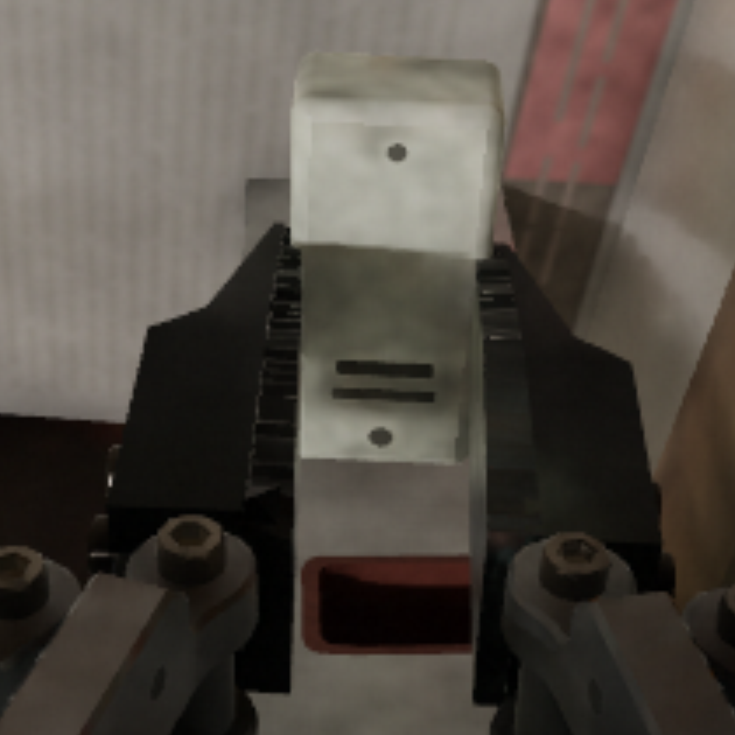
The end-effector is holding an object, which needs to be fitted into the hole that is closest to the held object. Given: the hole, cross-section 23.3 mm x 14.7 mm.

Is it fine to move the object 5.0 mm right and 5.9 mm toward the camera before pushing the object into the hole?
No. Roll the object 4° counterclockwise, as seen from its tail end. Then make that move, and slide it straight in.
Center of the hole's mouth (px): (409, 603)
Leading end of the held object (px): (380, 433)
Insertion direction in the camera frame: [-0.04, 0.76, 0.65]
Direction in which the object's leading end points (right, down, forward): [-0.04, 0.77, 0.64]
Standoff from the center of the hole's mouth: 23.6 mm
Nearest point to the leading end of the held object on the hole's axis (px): (418, 467)
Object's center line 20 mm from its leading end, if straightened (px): (386, 300)
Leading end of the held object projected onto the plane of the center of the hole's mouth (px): (373, 568)
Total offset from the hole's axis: 7.7 mm
